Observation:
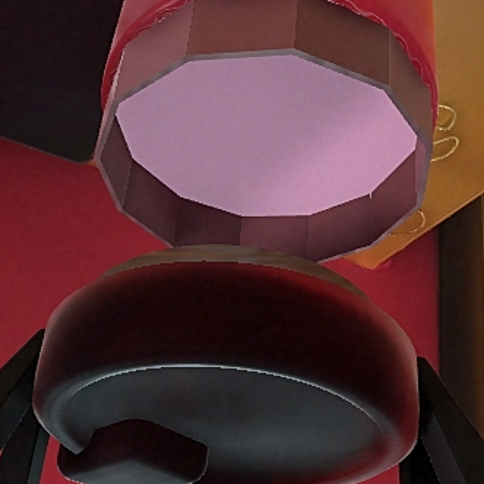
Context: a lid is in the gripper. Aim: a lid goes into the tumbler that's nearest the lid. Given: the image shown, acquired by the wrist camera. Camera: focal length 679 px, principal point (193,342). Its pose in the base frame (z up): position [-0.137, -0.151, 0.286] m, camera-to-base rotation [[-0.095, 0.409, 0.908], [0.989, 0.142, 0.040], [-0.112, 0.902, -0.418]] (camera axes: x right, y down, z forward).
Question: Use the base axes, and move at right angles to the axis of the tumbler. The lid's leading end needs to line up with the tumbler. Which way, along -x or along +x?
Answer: -x

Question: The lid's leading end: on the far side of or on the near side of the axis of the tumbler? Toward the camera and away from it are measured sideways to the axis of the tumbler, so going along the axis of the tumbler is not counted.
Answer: far side

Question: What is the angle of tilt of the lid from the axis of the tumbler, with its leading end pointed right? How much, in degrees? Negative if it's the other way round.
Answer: 0

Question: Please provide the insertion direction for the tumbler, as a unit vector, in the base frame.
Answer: [0.00, 0.00, -1.00]

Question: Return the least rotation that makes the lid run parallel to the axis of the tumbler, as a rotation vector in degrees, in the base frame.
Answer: [0, 3, 0]

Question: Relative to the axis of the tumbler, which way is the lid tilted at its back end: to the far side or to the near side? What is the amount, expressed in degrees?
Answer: near side, 3 degrees

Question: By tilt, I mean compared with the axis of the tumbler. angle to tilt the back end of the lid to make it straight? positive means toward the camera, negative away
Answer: -3°

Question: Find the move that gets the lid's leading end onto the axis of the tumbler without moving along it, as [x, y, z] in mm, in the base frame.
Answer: [-18.2, 1.6, 0.0]

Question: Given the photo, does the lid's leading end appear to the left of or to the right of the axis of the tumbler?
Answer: left

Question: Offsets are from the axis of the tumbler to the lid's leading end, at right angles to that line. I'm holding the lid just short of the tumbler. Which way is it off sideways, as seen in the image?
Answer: Left.

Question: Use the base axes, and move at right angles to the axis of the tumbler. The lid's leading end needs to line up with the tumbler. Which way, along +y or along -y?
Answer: +y
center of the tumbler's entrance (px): (259,181)
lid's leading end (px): (228,335)
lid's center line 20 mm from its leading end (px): (221,412)
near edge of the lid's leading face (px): (235,244)
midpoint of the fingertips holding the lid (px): (227,358)
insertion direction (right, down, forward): [0.11, -0.90, 0.42]
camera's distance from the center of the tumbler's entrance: 16.5 cm
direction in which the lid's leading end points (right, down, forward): [0.11, -0.88, 0.47]
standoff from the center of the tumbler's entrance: 32 mm
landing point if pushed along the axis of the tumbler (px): (240,224)
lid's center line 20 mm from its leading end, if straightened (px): (220,414)
